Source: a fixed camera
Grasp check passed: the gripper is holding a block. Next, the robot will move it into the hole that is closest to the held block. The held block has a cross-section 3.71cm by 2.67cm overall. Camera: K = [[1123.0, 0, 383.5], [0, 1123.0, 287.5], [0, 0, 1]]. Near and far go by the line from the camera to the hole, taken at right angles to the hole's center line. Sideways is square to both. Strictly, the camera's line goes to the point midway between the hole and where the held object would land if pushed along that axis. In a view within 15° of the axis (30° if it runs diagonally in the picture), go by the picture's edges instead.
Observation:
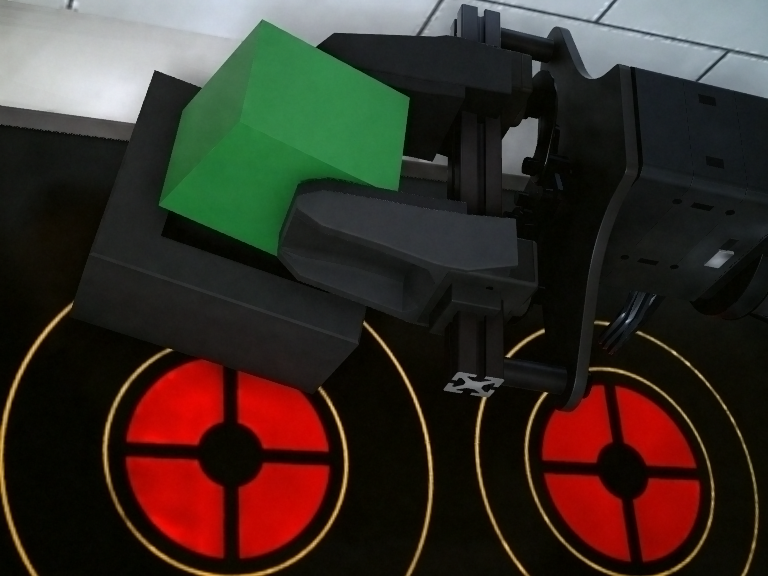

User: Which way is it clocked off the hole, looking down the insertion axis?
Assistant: Counterclockwise
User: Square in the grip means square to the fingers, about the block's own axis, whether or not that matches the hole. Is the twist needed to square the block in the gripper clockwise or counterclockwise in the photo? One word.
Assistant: counterclockwise
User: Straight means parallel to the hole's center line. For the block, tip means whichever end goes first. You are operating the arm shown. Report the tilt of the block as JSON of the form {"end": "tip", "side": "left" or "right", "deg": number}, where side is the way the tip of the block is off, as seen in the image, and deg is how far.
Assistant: {"end": "tip", "side": "left", "deg": 12}
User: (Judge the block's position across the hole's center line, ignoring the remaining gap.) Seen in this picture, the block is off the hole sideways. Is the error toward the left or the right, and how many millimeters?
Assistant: Toward the left, 6.1 mm
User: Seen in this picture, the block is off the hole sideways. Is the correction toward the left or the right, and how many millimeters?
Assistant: Toward the right, 6.1 mm
